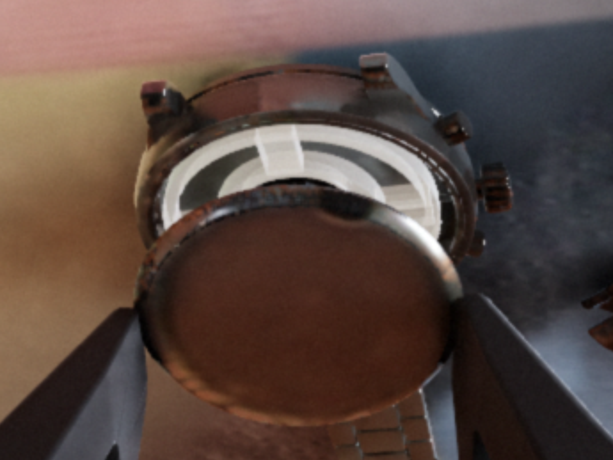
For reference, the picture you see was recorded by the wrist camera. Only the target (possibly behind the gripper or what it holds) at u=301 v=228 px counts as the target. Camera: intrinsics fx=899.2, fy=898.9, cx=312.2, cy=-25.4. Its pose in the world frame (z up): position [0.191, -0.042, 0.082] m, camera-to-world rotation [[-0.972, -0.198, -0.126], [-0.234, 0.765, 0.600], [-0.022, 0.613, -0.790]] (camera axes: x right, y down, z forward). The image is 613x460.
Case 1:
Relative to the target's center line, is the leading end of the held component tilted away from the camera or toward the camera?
Away

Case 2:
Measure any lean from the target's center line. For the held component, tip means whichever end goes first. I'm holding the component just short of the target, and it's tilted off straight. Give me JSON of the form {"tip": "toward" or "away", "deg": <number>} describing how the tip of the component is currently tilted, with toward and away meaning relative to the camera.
{"tip": "away", "deg": 11}

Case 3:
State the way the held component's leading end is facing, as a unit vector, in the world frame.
[-0.04, 0.18, -0.98]

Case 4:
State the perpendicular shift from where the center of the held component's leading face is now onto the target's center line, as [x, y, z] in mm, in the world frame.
[0.3, -0.9, 0.0]

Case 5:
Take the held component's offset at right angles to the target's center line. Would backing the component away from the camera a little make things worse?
Yes

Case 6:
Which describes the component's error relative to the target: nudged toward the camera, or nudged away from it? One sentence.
It's nudged away from the camera.

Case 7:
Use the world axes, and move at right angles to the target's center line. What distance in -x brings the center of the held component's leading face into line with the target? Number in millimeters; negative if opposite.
-0.3
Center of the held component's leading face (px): (298,307)
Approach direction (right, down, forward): [0.02, -0.61, 0.79]
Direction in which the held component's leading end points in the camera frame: [0.02, -0.46, 0.89]
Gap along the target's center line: 10.6 mm
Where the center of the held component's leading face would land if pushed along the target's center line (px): (301,233)
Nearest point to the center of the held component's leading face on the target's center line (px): (298,302)
